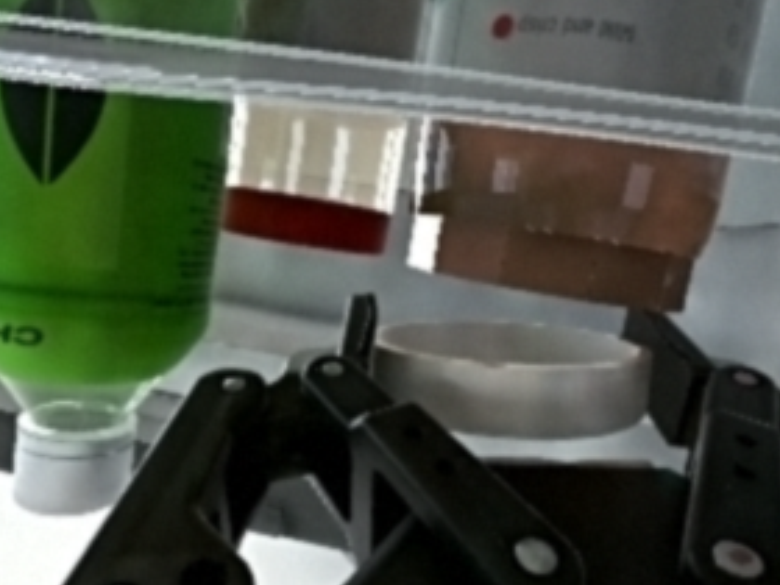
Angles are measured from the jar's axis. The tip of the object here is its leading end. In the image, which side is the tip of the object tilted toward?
Left

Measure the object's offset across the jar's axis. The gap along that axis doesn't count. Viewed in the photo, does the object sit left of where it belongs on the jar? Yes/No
Yes

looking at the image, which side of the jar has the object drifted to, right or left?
left
